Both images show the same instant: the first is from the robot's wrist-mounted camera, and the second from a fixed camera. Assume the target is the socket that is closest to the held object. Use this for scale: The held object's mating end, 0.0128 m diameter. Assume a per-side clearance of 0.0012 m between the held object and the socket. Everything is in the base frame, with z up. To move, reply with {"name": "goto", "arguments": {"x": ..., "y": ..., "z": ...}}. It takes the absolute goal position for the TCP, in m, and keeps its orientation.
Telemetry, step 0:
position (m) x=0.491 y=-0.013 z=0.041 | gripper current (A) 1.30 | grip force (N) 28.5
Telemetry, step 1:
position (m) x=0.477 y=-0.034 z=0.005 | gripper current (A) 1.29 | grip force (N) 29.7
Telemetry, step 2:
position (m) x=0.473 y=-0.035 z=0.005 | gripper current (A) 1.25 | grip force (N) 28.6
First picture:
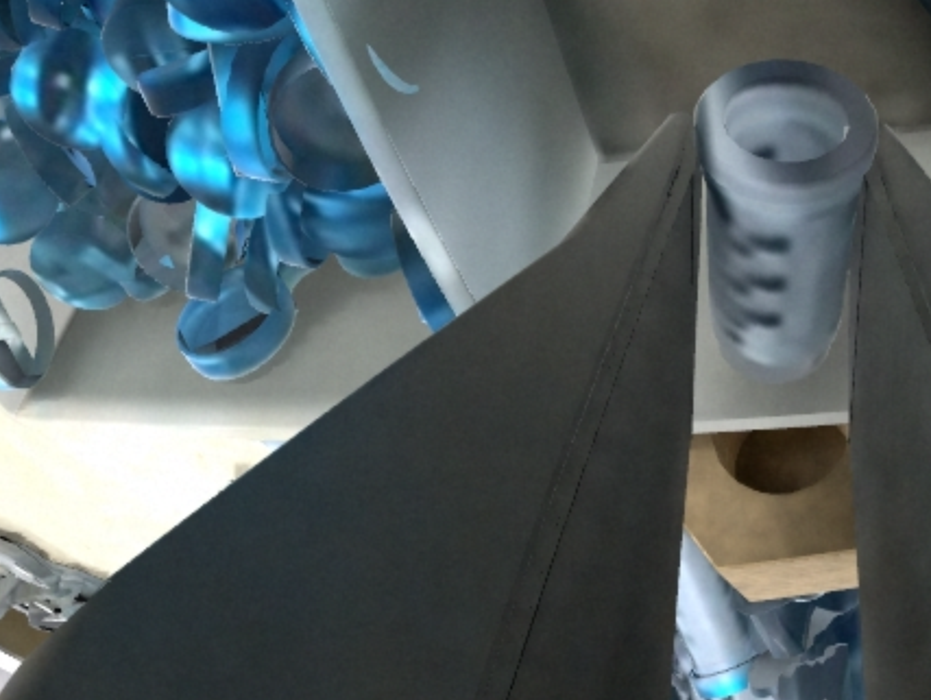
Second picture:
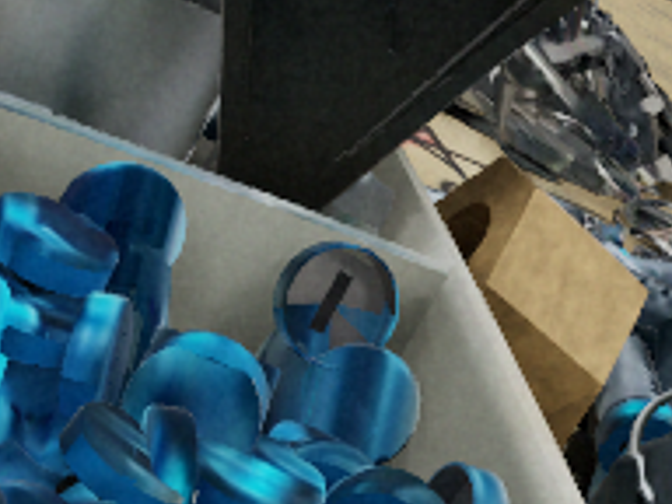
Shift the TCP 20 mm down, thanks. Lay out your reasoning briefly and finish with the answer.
Now at x=0.473 y=-0.035 z=0.005
Move by x=0.000 y=0.000 z=-0.020
x: 0.473 + 0.000 = 0.473
y: -0.035 + 0.000 = -0.035
z: 0.005 - 0.020 = -0.015
=> {"name": "goto", "arguments": {"x": 0.473, "y": -0.035, "z": -0.015}}
